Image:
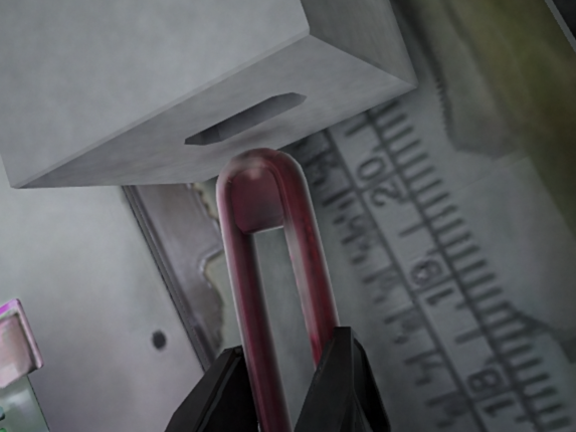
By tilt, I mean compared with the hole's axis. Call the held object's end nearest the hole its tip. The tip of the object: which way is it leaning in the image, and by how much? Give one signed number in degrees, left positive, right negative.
-7°

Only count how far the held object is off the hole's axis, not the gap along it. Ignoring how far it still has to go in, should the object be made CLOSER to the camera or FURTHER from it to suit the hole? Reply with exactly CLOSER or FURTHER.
CLOSER
